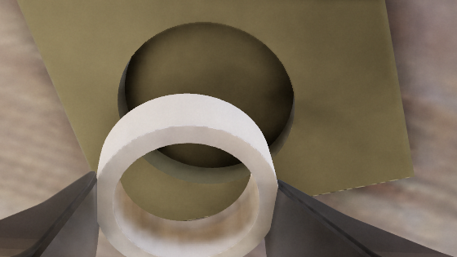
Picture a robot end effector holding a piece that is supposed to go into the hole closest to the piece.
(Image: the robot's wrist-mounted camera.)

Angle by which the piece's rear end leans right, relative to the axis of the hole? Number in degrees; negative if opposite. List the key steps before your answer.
Leading end at (185, 168)
10 mm back along its center line: (186, 192)
If it were straight, that would be at (180, 189)
The difference has a component of 6.7 px right
At about 4.32 px/mm, that's 6.7 / 4.32 = 1.6 mm
Its rear end leans asin(1.6 / 10) = 9° that way, so its leading end points left
So: 9

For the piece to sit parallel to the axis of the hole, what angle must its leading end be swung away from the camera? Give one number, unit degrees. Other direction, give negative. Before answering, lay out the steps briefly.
If it were straight, the piece would be seen about 31° from end-on
It's seen about 34° from end-on
Its rear end leans 34 - 31 = 3° away from the camera, so its leading end points towards the camera
So: 3

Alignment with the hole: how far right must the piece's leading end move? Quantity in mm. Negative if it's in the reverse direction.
1.3

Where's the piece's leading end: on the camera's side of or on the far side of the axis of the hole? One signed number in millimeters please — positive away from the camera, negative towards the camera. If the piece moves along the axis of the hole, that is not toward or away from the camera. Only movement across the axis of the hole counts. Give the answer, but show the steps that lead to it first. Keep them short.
Leading end at (185, 168), hole at (204, 108)
Gap along the axis ≈ 16.5 mm
Pushed straight in, it lands at (192, 138)
Its miss has a component of 31.5 px away from the camera
Scale that way ≈ 3.37 px/mm
Offset = 31.5 / 3.37 = 9.3 mm
So: 9.3
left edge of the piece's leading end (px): (100, 155)
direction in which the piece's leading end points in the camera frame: [-0.04, -0.52, 0.85]
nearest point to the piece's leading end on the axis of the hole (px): (198, 136)
